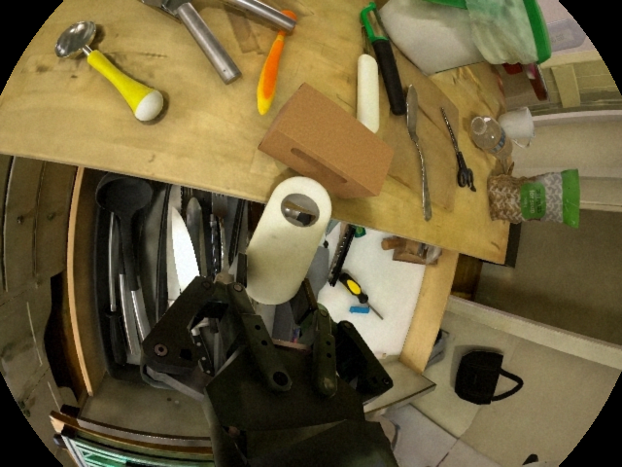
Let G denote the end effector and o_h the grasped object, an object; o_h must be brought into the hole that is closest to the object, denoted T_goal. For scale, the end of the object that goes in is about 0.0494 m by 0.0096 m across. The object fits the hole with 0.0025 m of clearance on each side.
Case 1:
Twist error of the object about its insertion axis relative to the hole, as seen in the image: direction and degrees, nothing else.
counterclockwise 14°
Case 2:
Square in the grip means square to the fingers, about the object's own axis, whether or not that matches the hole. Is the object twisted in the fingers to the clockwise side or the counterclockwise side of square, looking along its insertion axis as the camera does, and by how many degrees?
the counterclockwise side, 13 degrees
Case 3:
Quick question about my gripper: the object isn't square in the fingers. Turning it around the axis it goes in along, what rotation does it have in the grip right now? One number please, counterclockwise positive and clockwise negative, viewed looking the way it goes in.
13°
